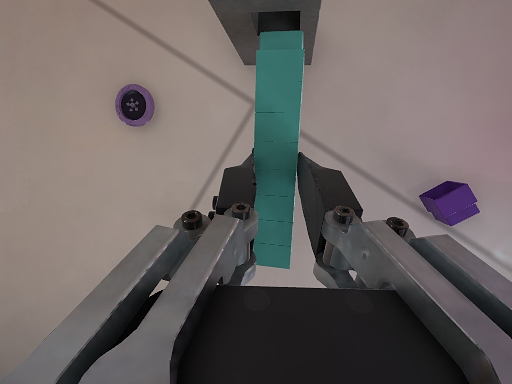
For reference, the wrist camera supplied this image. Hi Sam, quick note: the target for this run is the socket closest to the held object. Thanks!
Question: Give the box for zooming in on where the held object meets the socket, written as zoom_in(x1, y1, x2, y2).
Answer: zoom_in(130, 0, 390, 260)
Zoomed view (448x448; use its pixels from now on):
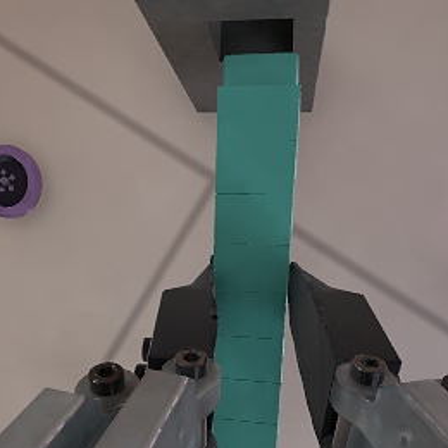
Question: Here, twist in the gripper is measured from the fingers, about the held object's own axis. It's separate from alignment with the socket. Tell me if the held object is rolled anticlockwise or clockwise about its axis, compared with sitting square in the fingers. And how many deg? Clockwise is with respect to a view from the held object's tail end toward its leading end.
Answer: 10 deg anticlockwise
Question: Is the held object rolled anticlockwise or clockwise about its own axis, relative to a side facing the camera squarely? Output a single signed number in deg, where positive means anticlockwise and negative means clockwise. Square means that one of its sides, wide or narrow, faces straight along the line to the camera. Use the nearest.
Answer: 6
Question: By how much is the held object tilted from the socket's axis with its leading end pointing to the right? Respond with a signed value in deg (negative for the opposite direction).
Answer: -1
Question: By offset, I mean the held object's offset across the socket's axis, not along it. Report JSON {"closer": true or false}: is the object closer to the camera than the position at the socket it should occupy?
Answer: {"closer": true}
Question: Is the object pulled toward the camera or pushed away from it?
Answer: pulled
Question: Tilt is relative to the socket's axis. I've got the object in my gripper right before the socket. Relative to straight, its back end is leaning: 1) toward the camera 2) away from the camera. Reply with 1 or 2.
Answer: 2
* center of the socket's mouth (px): [252, 42]
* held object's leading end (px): [263, 66]
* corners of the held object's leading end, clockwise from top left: [223, 54], [298, 51], [298, 76], [234, 78]
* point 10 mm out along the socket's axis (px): [250, 79]
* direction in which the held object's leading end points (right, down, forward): [0.03, -0.97, -0.24]
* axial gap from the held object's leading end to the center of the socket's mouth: 10.1 mm
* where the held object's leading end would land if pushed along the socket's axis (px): [265, 25]
